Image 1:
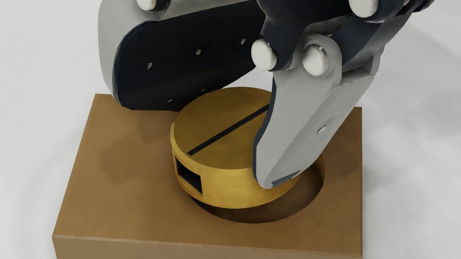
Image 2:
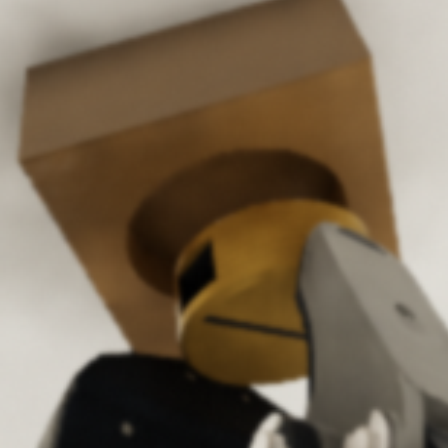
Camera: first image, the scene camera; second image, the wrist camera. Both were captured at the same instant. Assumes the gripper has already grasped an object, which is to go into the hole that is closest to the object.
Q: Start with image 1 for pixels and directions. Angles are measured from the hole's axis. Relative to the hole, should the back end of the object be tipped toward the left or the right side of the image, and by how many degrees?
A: Toward the right side, 3 degrees
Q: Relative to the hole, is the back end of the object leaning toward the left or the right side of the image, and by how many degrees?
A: Toward the left side, 3 degrees
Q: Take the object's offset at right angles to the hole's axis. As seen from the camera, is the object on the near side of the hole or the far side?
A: near
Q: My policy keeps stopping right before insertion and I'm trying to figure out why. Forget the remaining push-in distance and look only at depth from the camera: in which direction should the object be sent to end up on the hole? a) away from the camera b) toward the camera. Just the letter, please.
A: a
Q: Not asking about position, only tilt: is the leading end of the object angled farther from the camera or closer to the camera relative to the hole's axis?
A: Closer
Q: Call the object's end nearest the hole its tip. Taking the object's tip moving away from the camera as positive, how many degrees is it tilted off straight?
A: -3°
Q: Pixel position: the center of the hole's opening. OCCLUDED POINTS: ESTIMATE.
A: (253, 168)
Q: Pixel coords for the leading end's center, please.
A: (239, 164)
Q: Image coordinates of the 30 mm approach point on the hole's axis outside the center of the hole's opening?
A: (252, 98)
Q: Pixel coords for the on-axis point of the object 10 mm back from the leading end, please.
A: (237, 140)
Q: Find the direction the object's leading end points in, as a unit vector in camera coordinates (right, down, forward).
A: [0.07, 0.75, 0.66]
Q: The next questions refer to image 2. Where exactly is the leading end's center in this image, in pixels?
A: (274, 260)
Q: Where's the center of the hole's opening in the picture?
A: (241, 231)
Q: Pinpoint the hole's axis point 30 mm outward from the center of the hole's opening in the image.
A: (270, 365)
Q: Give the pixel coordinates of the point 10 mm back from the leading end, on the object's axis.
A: (282, 304)
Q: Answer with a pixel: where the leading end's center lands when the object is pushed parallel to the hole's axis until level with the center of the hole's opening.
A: (267, 236)
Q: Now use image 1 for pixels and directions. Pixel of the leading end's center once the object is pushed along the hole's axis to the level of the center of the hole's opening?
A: (239, 178)
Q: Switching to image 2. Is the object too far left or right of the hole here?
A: right
